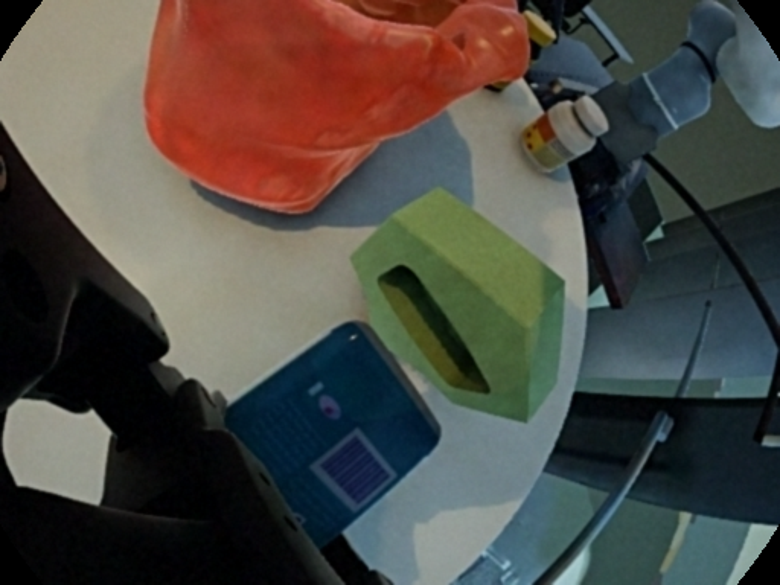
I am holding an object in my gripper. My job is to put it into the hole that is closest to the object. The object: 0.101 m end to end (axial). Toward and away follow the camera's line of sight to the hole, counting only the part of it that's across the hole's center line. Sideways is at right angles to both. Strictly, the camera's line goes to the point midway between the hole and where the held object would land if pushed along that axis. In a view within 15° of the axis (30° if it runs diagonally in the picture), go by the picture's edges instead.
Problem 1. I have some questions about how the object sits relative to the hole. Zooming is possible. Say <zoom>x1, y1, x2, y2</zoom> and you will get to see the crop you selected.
<zoom>240, 170, 570, 500</zoom>
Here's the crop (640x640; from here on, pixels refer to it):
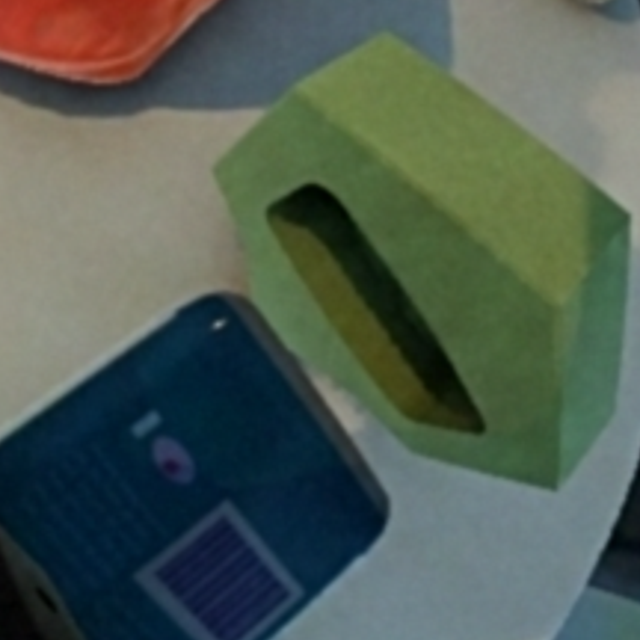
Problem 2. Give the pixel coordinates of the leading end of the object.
(295, 402)
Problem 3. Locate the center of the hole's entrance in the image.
(369, 319)
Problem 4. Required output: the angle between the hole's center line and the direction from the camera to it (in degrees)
66
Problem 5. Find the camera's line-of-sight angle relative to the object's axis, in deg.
72
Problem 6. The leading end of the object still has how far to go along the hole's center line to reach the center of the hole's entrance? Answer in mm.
25.4 mm
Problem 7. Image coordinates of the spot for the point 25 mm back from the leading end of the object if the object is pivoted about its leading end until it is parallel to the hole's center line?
(198, 484)
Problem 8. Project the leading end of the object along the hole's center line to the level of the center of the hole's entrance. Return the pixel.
(382, 324)
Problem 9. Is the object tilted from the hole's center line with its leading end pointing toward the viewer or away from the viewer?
away
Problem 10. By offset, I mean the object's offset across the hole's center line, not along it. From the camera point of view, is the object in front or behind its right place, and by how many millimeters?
In front, 3.4 mm
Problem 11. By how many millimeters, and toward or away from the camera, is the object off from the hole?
3.4 mm toward the camera.
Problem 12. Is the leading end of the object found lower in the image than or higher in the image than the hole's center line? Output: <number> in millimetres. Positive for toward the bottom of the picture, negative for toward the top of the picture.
2.6
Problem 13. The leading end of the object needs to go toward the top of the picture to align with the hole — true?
yes
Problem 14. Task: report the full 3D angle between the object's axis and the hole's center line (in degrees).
5
